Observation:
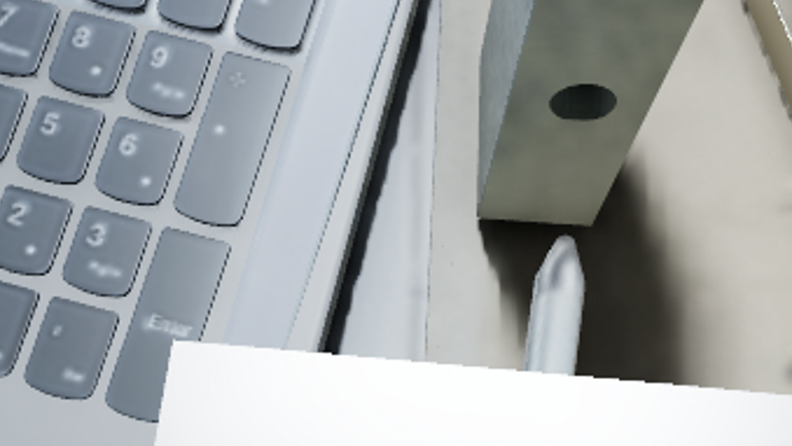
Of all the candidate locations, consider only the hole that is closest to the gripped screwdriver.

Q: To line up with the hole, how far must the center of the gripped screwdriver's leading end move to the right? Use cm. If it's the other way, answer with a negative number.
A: 0.3
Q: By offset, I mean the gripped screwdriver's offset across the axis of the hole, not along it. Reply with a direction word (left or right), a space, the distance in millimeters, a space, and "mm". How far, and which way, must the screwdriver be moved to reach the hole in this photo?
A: right 3 mm
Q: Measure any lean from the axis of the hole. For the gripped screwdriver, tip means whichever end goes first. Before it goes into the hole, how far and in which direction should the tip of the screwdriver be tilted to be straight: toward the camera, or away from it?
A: 15° toward the camera
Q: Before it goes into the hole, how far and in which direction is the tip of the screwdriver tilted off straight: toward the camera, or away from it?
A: 15° away from the camera
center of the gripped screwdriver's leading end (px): (565,236)
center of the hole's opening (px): (583,103)
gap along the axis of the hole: 2.3 cm
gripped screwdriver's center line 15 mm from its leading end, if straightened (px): (565,326)
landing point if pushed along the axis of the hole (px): (566,102)
